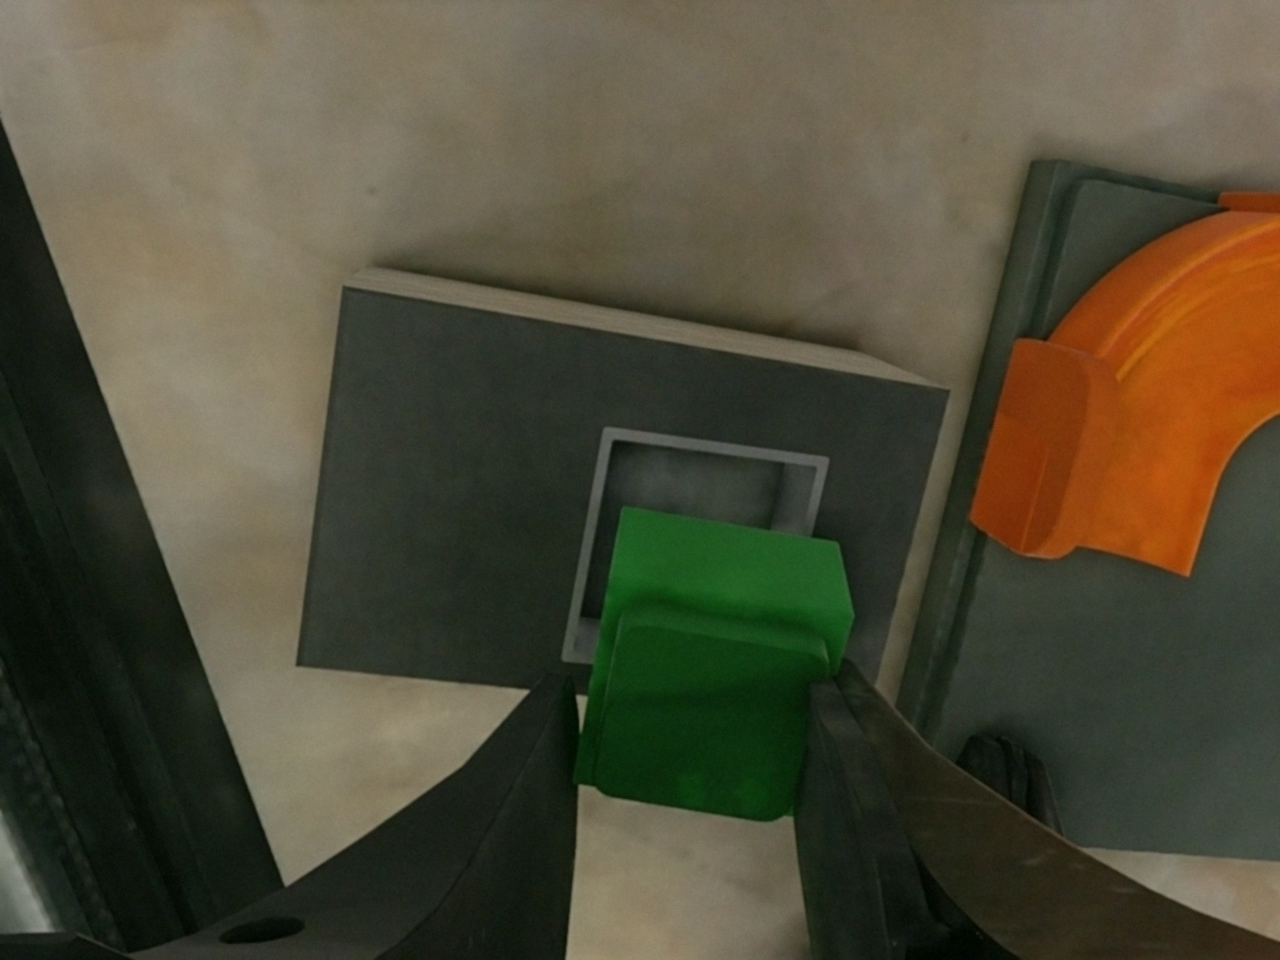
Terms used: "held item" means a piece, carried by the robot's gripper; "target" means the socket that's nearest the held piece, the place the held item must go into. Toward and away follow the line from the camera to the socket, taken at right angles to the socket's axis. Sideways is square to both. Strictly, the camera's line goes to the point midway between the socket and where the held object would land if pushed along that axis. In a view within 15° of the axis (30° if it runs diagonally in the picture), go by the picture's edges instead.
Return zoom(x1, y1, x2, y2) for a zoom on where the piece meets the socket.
zoom(400, 350, 900, 850)
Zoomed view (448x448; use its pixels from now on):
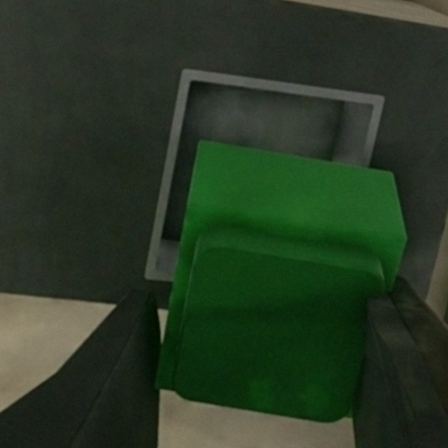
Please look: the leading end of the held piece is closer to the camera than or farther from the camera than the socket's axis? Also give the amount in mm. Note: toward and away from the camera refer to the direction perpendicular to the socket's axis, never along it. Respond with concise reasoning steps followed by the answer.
Leading end at (275, 242), socket at (264, 188)
Gap along the axis ≈ 8.2 mm
Pushed straight in, it lands at (264, 223)
Its miss has a component of 30.7 px farther from the camera
Scale that way ≈ 5.63 px/mm
Offset = 30.7 / 5.63 = 5.5 mm
Answer: 5.5 mm farther
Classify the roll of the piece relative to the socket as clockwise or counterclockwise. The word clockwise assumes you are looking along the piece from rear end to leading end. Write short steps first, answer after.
Across its leading end, its midline runs from (183, 226) to (367, 257)
Matched to the socket, that would run from (183, 224) to (367, 260)
So it's rolled about 2° counterclockwise
Answer: Counterclockwise
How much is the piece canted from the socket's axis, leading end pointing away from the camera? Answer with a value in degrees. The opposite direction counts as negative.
-3
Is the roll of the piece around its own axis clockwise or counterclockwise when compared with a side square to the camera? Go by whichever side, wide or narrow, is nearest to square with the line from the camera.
Clockwise
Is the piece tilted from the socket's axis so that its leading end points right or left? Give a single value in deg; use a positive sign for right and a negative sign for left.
15
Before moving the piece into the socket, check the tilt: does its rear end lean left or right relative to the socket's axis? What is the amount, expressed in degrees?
15° left
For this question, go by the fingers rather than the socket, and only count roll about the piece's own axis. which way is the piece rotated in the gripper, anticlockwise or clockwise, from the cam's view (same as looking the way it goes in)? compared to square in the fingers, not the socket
clockwise
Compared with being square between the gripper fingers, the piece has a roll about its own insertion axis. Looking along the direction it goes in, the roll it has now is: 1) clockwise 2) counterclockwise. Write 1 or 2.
1
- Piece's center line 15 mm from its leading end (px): (277, 298)
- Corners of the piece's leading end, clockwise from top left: (199, 136), (392, 169), (345, 338), (168, 309)
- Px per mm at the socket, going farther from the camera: 5.7
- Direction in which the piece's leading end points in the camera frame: [0.04, -0.42, 0.91]
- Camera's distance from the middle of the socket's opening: 16.0 cm
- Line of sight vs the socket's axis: 22°
